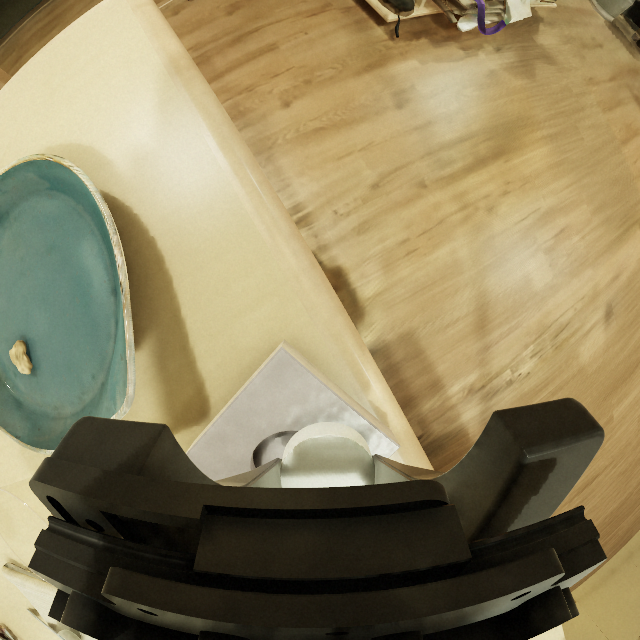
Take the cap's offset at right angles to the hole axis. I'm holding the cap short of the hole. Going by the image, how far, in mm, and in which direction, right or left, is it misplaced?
17.3 mm, right

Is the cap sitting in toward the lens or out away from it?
in

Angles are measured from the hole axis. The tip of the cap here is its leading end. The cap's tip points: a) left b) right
b

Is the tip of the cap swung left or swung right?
It's swung right.

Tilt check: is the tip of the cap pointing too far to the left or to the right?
right

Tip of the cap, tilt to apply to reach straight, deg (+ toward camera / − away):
5°

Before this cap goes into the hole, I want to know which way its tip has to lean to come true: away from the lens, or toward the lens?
Toward the lens
